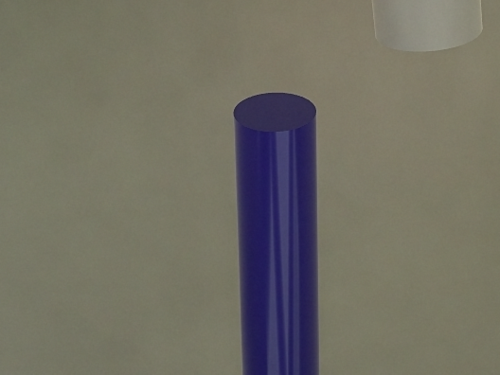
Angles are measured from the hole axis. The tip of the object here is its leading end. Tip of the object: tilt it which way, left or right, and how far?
6° to the left
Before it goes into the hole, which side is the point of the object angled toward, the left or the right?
It's angled toward the right.
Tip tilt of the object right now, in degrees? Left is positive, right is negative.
-6°
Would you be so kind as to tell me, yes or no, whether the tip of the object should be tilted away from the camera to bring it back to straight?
Yes
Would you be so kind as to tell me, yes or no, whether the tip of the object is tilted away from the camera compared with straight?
No
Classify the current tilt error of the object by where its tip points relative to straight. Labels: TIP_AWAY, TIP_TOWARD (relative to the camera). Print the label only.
TIP_TOWARD
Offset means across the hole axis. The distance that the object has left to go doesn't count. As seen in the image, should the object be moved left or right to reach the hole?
Right
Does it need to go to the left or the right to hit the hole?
right
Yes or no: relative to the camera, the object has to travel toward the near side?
No
